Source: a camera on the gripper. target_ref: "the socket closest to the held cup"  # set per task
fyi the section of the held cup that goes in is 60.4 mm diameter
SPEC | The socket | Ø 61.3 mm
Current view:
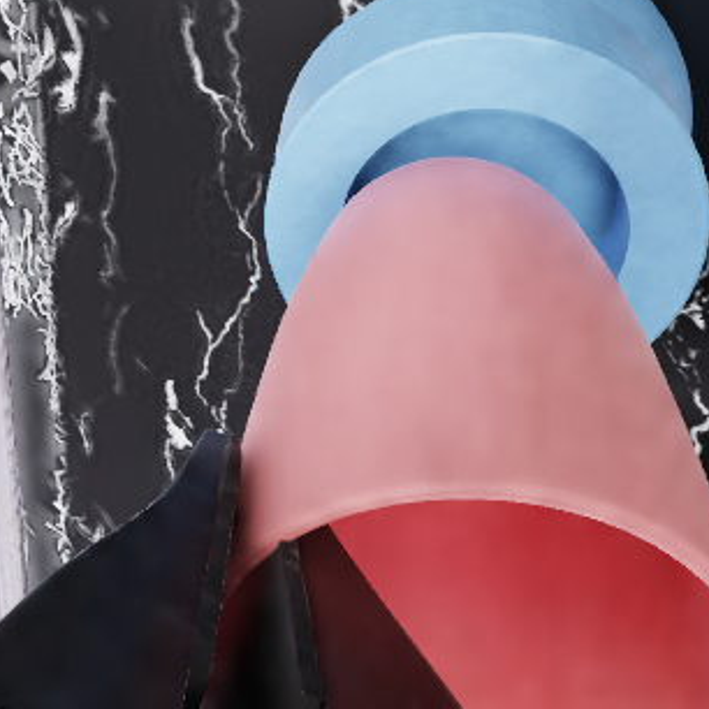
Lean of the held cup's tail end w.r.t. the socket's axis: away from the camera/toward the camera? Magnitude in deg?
0°
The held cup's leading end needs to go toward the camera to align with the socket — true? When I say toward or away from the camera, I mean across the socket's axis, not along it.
yes
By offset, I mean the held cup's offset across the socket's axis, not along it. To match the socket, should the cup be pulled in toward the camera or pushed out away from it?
Pulled in
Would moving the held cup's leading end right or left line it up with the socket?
right
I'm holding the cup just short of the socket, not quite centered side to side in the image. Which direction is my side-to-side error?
Leftward.
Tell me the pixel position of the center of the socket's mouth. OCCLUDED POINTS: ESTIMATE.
[482, 235]
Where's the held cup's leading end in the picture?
[451, 256]
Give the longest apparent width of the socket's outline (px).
290
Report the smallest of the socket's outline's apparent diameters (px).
240
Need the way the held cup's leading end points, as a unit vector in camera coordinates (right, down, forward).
[0.10, -0.46, 0.88]
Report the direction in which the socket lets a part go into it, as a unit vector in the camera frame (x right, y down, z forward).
[0.10, -0.46, 0.88]
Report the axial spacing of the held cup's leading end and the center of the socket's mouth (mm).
2.4
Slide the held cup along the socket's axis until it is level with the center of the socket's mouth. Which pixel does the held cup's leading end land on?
[451, 250]
